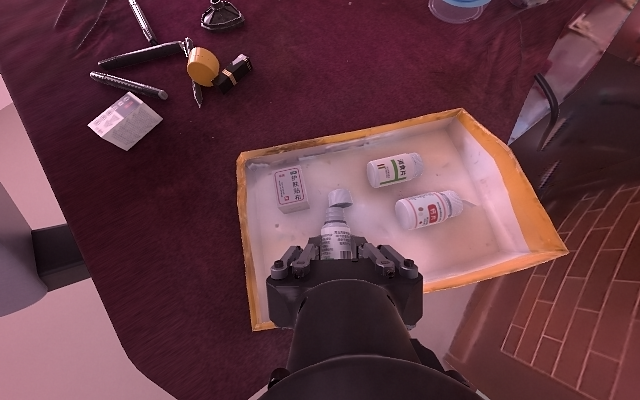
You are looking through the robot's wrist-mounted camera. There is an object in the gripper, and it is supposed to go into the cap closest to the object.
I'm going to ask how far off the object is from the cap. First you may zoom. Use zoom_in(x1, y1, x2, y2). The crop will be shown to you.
zoom_in(280, 180, 380, 280)
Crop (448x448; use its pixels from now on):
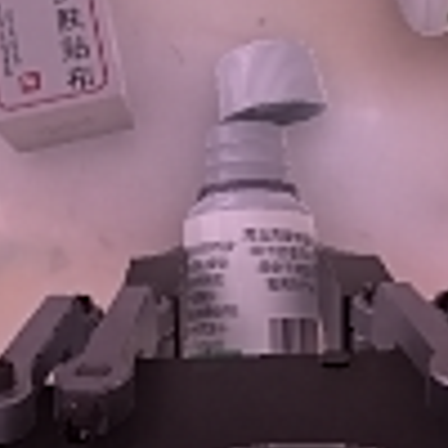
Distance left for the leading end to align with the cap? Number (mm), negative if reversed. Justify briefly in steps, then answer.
Leading end at (245, 133), cap at (274, 115)
Gap along the axis ≈ 3.1 mm
Pushed straight in, it lands at (243, 122)
Its miss has a component of 31.4 px left
Scale that way ≈ 3.74 px/mm
Offset = 31.4 / 3.74 = 8.4 mm
Answer: -8.4
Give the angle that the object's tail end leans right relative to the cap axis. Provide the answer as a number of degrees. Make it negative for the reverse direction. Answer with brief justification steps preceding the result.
Leading end at (245, 133)
50 mm back along its center line: (252, 325)
If it were straight, that would be at (276, 324)
The difference has a component of 22.8 px left
At about 4.0 px/mm, that's 22.8 / 4.0 = 5.7 mm
Its tail end leans asin(5.7 / 50) = 7° that way, so its leading end points right
Answer: -7
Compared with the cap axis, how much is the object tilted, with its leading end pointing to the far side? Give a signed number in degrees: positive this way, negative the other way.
+4
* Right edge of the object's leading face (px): (285, 131)
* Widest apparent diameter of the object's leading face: 80 px
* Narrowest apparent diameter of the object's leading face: 24 px
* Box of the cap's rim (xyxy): [227, 100, 322, 128]
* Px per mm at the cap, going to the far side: 0.9
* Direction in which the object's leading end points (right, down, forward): [-0.01, -0.94, 0.35]
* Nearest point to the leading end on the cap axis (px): (276, 126)
